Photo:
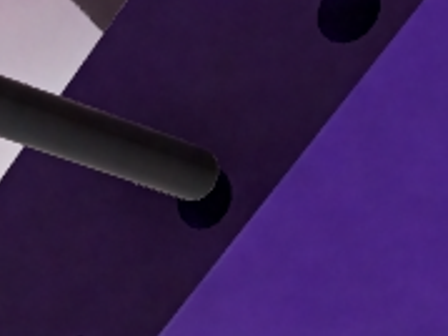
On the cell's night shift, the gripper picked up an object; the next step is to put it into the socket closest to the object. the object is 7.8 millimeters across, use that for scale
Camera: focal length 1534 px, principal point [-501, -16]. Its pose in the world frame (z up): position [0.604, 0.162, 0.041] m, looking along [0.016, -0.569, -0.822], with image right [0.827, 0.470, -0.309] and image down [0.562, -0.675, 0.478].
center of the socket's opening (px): [203, 197]
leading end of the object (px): [198, 174]
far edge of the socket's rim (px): [179, 188]
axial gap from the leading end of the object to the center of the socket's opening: 5.8 mm
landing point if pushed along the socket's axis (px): [227, 185]

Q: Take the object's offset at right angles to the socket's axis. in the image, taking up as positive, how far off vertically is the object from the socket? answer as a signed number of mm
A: +2.8 mm

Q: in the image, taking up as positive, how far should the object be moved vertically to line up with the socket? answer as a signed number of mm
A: -2.8 mm

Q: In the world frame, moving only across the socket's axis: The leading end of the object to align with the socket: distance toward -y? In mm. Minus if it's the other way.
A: +4.1

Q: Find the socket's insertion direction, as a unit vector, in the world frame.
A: [0.90, 0.00, -0.43]

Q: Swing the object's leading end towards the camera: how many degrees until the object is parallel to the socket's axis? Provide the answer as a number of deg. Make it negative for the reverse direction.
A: +0.4

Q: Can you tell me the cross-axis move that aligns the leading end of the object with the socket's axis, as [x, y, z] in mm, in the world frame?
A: [-0.4, -4.1, -0.9]

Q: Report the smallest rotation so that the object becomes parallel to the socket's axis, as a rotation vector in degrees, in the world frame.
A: [0, -1, 0]

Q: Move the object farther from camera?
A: Yes

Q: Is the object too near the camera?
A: Yes
